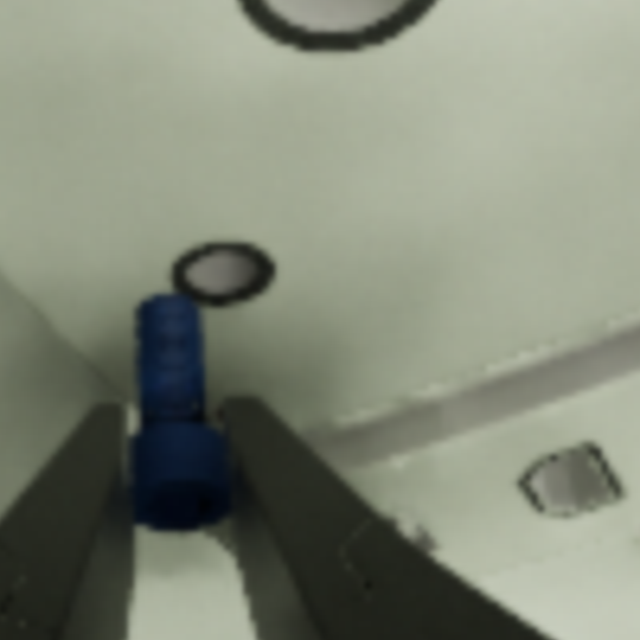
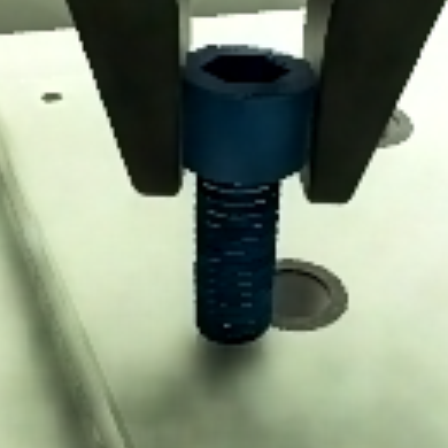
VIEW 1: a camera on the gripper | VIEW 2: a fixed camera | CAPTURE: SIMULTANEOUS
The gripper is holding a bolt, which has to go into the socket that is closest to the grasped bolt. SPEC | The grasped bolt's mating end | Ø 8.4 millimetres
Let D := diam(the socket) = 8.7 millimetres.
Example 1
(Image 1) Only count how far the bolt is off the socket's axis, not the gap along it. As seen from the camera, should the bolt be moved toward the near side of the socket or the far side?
near
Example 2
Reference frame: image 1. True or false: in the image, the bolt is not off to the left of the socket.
False
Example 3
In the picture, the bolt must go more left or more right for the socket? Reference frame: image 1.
More right
